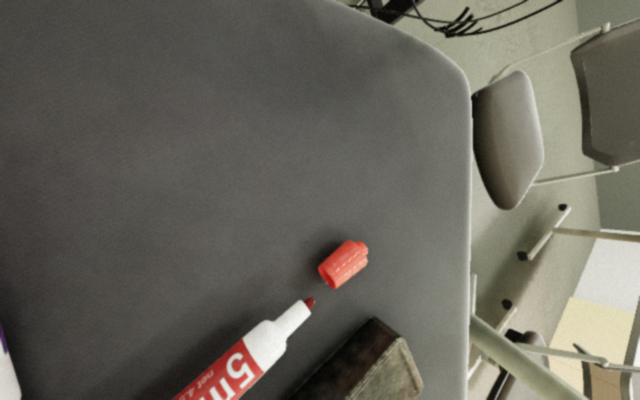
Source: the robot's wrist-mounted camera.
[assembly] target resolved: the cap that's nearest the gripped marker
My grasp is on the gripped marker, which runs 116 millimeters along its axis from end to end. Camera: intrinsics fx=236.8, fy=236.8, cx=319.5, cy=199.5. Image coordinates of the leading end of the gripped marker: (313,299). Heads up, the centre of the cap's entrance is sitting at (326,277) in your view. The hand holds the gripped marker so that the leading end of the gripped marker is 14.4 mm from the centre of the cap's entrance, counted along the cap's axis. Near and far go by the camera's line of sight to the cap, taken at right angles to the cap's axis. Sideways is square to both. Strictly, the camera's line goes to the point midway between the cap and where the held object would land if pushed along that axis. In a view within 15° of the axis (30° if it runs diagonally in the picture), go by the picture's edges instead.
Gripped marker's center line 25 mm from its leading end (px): (272,337)
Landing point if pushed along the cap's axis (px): (333,281)

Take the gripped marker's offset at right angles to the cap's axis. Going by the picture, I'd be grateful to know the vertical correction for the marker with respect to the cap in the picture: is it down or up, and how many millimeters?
Up, 4 mm

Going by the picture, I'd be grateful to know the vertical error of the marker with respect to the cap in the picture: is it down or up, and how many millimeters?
Down, 4 mm

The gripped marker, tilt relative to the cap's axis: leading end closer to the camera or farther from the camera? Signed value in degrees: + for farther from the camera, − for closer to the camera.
-3

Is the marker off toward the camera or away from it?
toward
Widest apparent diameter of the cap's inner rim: 25 px
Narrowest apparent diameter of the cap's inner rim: 7 px
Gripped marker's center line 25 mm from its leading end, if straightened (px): (271,335)
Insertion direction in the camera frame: [0.75, -0.49, 0.44]
